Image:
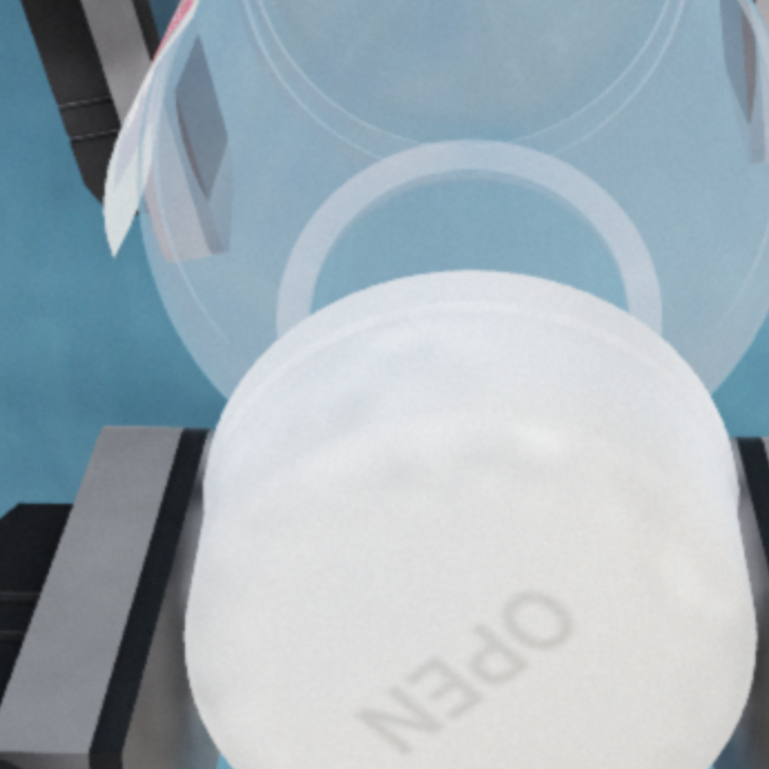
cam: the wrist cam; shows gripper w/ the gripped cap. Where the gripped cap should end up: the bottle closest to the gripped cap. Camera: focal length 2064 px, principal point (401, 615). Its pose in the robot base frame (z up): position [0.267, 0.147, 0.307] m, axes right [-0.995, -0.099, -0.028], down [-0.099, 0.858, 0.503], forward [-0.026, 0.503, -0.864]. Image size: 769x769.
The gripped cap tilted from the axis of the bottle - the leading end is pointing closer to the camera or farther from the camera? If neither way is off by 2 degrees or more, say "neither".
closer
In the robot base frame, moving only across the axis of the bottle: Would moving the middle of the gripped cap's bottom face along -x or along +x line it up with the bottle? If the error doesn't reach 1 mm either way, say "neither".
neither
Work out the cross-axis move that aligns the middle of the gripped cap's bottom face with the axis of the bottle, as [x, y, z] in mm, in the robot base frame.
[-0.2, 2.8, 0.0]
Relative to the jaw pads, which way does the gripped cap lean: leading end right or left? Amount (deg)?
0 degrees
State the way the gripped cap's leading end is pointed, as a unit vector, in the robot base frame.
[0.01, -0.11, -0.99]
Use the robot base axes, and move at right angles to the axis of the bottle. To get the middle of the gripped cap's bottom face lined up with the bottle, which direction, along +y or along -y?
+y
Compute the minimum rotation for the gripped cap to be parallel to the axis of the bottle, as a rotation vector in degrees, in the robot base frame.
[7, 1, 0]
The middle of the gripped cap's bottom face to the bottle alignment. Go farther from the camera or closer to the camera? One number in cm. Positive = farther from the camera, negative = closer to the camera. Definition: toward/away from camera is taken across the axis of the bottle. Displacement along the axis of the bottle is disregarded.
0.3
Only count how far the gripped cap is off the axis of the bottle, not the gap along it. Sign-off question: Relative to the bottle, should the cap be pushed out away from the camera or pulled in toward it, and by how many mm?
Out away from the camera, 3 mm
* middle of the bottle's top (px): (467, 333)
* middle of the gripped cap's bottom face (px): (469, 506)
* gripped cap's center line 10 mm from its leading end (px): (469, 600)
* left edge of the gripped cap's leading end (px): (206, 507)
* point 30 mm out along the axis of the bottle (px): (467, 509)
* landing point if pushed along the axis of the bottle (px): (469, 300)
